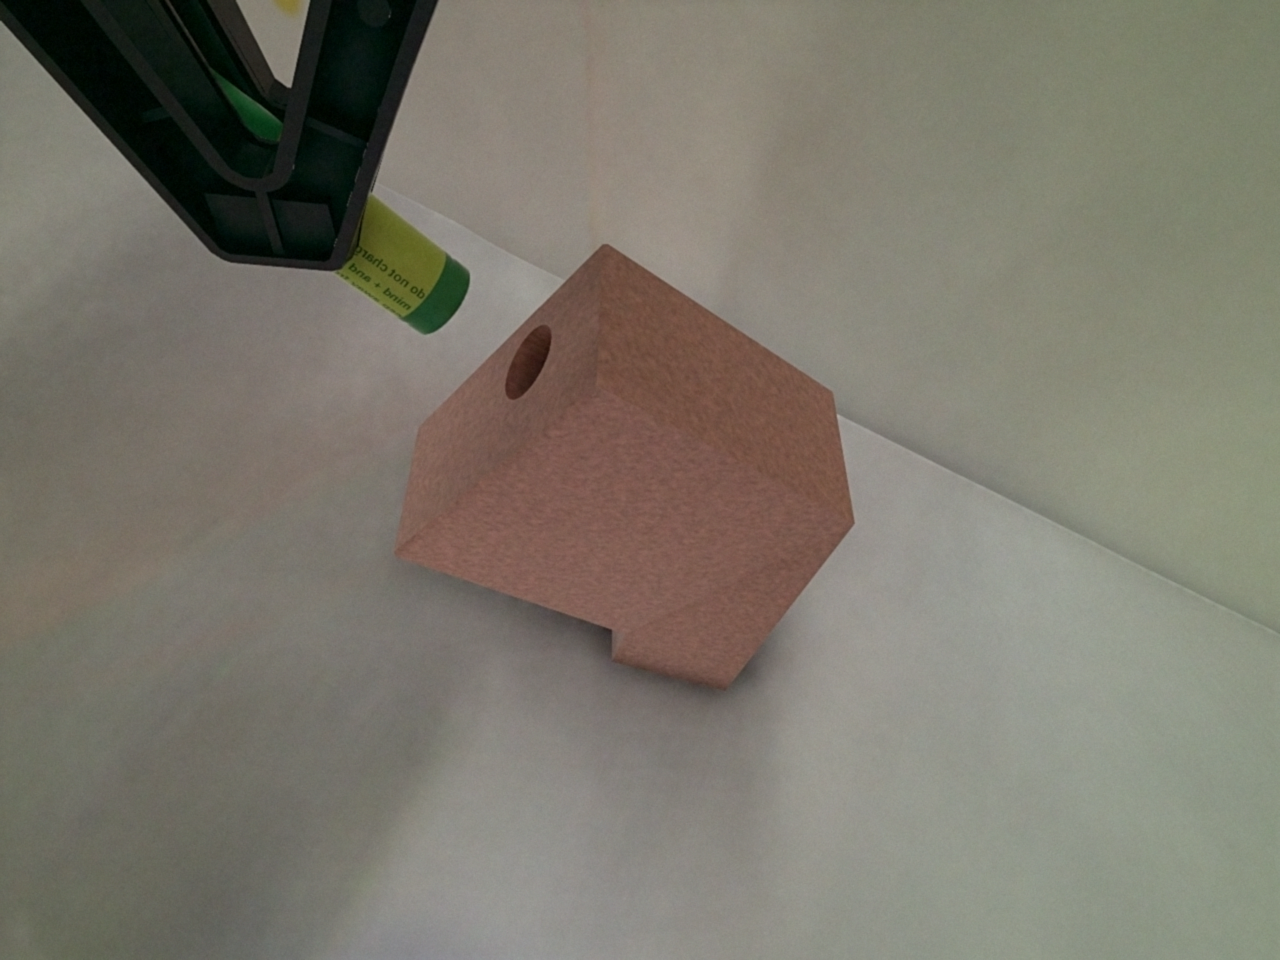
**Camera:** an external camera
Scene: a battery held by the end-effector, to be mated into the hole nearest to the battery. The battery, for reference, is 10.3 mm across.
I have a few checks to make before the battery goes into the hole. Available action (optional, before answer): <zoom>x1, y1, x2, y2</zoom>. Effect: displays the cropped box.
<zoom>270, 150, 630, 510</zoom>
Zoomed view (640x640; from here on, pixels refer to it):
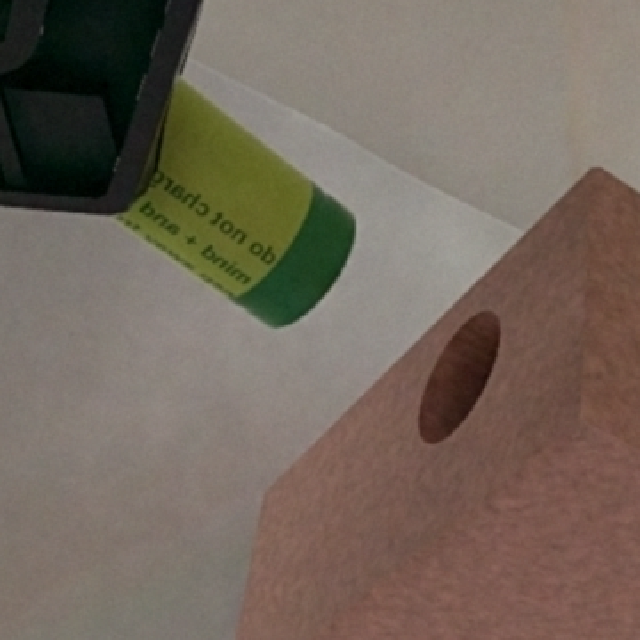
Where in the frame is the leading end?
[324, 280]
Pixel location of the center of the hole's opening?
[458, 377]
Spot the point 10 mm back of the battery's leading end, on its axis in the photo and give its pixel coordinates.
[209, 195]
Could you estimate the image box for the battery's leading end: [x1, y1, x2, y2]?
[279, 222, 371, 340]
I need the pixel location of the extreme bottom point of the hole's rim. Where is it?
[424, 442]
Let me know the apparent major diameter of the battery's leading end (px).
140
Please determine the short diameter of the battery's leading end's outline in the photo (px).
53
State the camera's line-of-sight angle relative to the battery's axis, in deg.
69
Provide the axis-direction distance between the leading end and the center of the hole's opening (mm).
13
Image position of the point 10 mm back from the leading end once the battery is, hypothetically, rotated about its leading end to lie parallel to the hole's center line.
[195, 211]
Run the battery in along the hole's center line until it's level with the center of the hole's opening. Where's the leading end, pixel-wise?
[470, 358]
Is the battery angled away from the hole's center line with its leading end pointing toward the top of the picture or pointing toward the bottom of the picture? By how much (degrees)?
8° down
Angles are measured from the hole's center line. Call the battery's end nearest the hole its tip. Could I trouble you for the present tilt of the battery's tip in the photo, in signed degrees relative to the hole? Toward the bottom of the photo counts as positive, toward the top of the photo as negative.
+8°
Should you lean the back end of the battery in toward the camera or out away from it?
away
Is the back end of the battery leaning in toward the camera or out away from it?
toward
